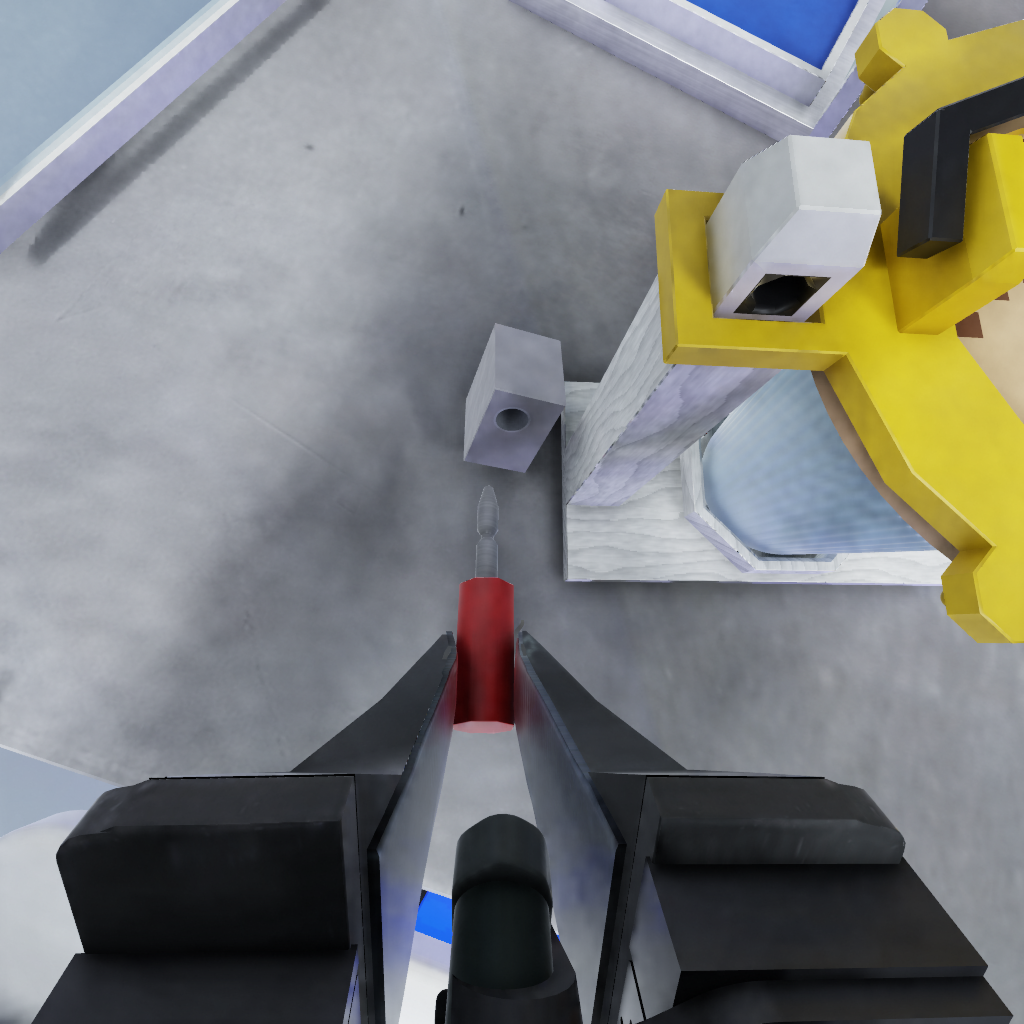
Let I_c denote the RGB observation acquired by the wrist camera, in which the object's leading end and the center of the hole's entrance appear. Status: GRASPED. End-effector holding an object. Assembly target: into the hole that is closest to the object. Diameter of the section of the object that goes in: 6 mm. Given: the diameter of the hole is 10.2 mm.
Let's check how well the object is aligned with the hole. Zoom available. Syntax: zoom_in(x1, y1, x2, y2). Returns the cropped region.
zoom_in(370, 320, 620, 570)
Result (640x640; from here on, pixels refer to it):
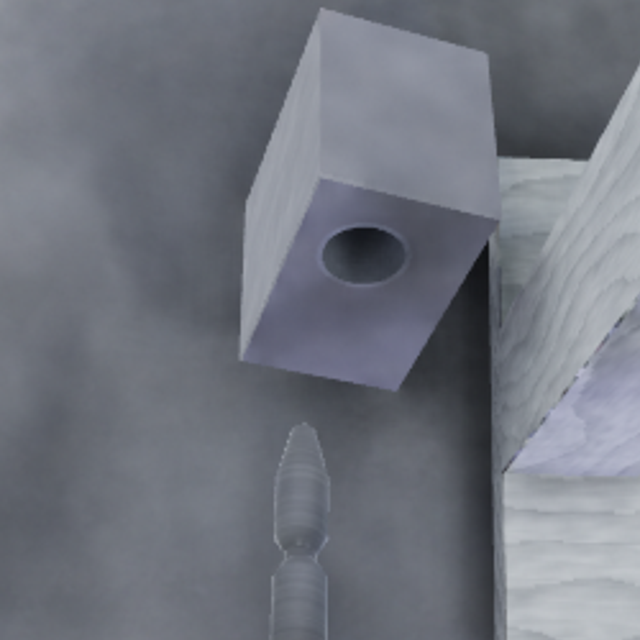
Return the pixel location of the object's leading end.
(303, 429)
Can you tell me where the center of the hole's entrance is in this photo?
(363, 256)
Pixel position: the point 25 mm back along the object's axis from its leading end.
(299, 623)
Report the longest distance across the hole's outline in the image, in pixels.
84 px
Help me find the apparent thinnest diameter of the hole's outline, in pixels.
56 px
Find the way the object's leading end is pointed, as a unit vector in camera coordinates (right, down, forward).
[0.00, -0.85, 0.53]
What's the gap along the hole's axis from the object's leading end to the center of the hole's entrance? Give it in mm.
22.5 mm
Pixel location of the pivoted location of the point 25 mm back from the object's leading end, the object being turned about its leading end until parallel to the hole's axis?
(301, 623)
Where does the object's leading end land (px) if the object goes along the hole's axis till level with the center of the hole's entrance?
(304, 280)
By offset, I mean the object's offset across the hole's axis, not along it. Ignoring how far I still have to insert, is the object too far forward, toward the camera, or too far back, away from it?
It's too far back.
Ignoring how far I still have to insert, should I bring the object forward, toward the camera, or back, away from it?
I should bring it forward.
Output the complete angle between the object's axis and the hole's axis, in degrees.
1 degree
